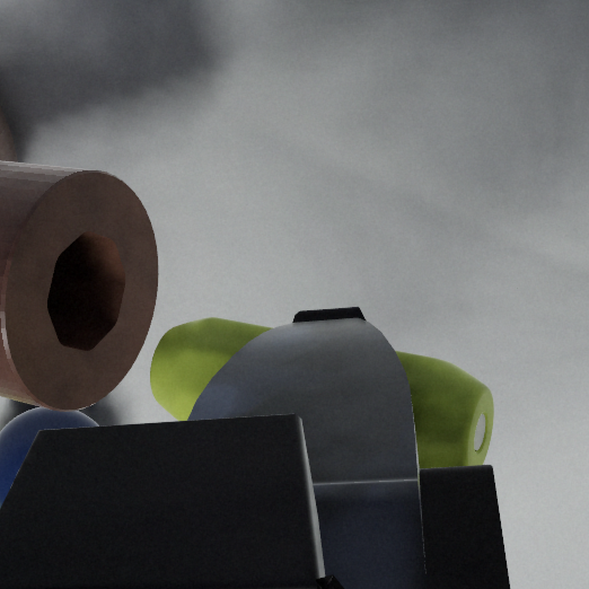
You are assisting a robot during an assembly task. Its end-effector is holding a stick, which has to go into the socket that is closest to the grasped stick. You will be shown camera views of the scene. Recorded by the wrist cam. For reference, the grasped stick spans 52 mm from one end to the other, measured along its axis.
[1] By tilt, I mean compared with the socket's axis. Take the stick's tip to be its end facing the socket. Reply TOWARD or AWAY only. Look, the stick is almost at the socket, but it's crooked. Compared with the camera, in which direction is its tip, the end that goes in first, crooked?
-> TOWARD
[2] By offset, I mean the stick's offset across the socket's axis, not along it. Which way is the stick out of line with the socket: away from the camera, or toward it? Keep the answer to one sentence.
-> It is out of line away from the camera.
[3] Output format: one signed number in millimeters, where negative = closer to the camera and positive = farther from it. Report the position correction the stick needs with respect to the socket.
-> -1.9
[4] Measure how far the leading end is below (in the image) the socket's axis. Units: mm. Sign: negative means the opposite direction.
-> +9.6
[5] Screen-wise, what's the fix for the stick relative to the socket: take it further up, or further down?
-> Take it further up on the screen.
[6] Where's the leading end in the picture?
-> (170, 365)
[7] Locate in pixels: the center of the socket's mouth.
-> (88, 291)
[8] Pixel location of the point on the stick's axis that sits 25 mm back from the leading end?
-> (307, 395)
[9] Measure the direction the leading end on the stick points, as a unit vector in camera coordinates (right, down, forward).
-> [-0.84, -0.12, 0.53]
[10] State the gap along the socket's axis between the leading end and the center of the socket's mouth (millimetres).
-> 18.6 mm
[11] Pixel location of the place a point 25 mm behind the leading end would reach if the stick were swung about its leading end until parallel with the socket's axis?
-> (302, 394)
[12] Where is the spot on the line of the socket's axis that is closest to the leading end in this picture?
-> (174, 307)
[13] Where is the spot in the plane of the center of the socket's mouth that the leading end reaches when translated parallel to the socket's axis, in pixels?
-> (83, 347)
